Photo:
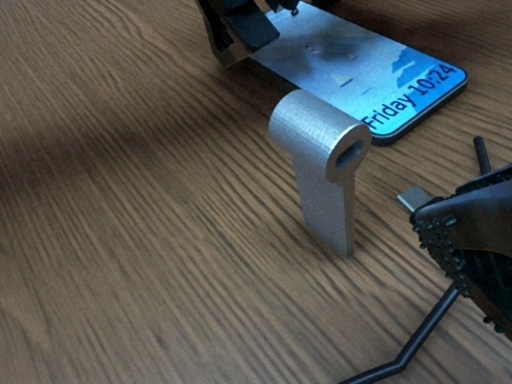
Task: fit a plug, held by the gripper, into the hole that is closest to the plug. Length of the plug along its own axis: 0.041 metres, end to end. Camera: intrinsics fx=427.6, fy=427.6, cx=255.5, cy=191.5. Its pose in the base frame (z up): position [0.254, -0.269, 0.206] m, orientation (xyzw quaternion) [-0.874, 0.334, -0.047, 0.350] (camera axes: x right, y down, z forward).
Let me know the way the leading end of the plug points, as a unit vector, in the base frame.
[0.18, 0.98, 0.00]
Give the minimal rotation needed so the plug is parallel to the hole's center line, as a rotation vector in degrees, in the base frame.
[0, 0, 11]
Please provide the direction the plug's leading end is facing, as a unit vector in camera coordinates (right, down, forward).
[-0.47, -0.62, 0.63]
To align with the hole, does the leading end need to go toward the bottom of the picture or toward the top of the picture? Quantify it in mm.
Up, 0.3 mm
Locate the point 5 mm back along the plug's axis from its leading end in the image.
[418, 203]
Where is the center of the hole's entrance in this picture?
[349, 154]
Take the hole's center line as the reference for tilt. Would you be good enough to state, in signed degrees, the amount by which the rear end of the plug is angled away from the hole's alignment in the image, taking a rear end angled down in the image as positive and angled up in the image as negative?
+8°
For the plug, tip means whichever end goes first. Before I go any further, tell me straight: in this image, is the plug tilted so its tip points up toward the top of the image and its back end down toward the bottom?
Yes
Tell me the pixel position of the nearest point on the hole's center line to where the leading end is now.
[407, 191]
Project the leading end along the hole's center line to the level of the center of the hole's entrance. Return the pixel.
[348, 155]
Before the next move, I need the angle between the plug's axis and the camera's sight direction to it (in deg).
64°
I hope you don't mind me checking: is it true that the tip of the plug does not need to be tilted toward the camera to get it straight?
No
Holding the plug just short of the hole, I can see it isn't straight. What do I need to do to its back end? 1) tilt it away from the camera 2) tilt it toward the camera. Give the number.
1
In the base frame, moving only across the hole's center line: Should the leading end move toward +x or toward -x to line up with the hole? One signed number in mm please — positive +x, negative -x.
0.3
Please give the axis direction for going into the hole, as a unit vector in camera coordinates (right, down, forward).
[-0.62, -0.53, 0.58]
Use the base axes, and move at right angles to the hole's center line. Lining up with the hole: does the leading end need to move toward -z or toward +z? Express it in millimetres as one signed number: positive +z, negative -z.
0.0
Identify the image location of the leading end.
[406, 192]
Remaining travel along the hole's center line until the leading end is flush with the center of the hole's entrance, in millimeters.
22.8 mm
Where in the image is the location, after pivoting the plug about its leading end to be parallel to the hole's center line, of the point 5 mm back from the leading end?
[421, 201]
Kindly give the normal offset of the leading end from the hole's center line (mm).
0.3 mm
